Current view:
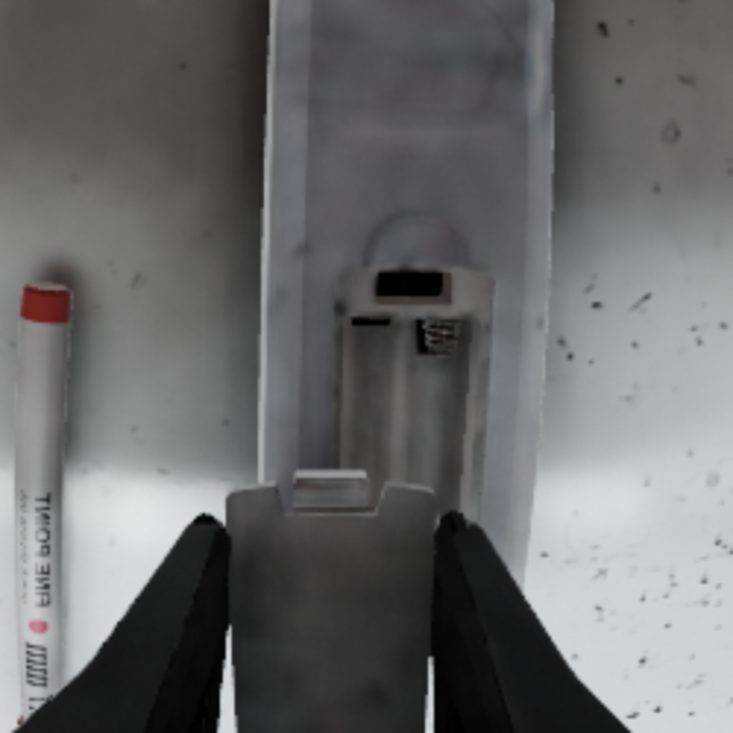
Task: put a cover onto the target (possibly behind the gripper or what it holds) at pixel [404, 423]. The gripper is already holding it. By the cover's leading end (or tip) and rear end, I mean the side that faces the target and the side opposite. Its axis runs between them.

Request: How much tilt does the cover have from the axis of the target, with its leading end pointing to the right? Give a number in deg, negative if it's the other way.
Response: 1.4
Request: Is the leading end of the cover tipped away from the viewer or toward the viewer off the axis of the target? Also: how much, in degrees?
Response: Away, 4.0 deg
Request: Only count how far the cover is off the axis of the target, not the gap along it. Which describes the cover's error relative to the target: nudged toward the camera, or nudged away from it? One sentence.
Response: It's nudged toward the camera.
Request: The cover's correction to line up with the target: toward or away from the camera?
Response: Away
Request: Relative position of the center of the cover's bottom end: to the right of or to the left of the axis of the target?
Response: Left
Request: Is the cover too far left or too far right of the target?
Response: left
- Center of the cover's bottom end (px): (329, 475)
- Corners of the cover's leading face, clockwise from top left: (295, 467), (364, 467), (364, 482), (295, 482)
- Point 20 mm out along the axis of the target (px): (425, 470)
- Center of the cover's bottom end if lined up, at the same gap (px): (432, 485)
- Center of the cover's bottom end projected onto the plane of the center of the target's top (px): (321, 414)
